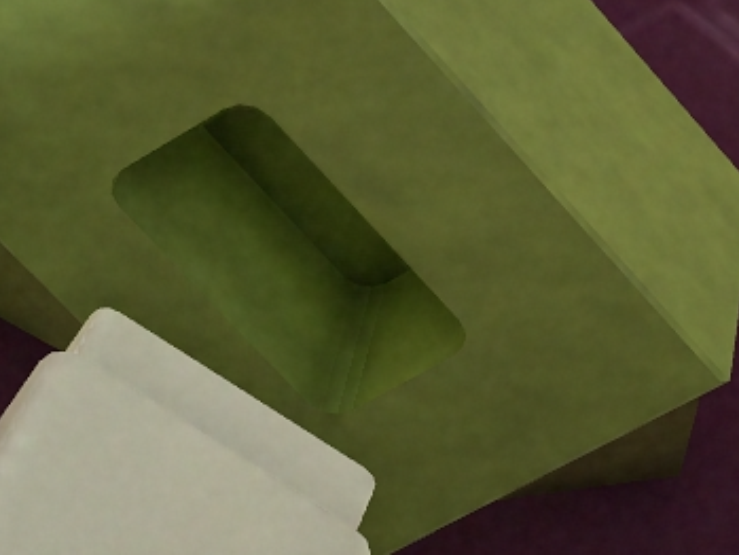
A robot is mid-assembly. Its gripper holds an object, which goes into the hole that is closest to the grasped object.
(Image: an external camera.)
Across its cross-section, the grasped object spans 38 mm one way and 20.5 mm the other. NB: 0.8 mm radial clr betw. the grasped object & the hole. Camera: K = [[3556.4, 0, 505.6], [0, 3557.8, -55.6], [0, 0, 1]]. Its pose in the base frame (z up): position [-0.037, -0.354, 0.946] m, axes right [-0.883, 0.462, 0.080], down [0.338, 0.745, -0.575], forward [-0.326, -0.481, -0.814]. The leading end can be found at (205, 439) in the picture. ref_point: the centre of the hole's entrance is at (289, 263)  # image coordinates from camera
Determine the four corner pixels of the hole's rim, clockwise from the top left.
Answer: (97, 184), (249, 93), (479, 341), (327, 423)
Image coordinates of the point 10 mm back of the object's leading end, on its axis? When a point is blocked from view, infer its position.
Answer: (175, 500)
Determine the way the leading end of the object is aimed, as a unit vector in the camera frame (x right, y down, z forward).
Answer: [0.23, -0.48, 0.85]
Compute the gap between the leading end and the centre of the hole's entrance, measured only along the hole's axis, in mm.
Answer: 32.2
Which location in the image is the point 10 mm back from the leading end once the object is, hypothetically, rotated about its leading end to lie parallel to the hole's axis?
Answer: (184, 505)
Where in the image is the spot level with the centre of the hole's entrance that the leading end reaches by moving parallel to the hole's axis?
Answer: (266, 247)
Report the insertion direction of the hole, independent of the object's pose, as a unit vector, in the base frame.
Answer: [-0.57, -0.74, -0.36]
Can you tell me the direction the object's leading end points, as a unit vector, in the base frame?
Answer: [-0.64, -0.66, -0.39]
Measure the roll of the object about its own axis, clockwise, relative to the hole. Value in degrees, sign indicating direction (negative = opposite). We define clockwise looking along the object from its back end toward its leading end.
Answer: -21.2
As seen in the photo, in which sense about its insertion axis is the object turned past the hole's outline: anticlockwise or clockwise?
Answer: anticlockwise
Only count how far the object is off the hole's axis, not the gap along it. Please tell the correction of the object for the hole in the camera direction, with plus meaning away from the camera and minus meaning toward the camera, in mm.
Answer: +1.2 mm
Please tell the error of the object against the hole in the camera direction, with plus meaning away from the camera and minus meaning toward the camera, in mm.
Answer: -1.2 mm
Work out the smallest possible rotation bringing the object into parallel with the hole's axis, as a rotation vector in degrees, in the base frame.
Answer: [-3, 0, 5]
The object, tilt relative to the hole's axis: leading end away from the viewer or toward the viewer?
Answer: away
